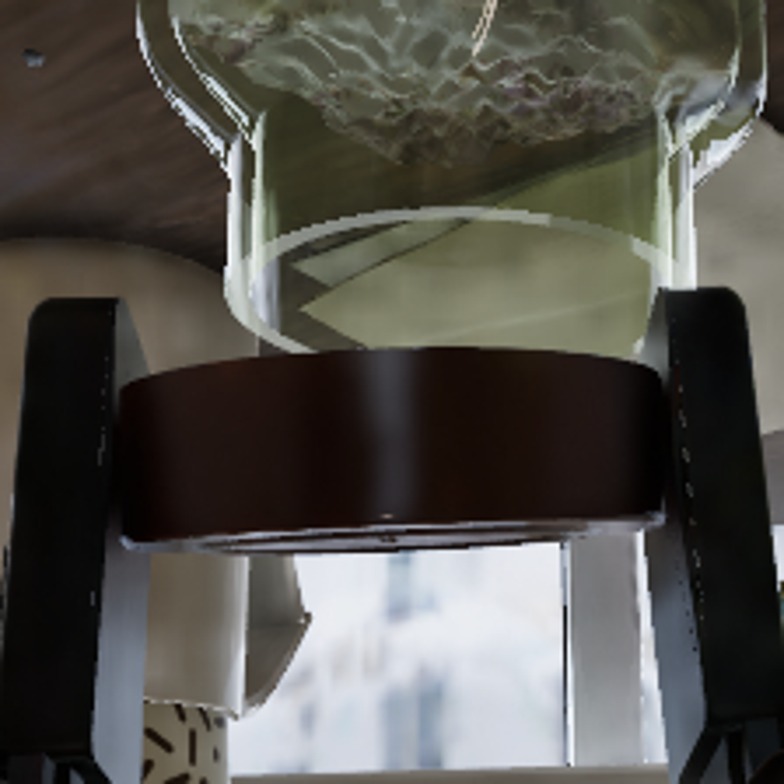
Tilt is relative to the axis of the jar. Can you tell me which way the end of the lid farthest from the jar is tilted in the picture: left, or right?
Right
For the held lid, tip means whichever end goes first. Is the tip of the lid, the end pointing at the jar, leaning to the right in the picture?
No
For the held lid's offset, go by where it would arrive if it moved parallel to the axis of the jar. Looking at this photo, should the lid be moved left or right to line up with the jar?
It should be moved right.
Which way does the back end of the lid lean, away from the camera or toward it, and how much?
Away from the camera, 10.9 degrees.
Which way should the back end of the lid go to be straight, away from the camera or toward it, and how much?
Toward the camera, 10.9 degrees.
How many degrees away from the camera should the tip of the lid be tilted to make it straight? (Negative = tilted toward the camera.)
10.9°
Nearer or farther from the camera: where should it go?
nearer
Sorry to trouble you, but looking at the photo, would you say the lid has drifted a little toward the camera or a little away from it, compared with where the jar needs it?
away
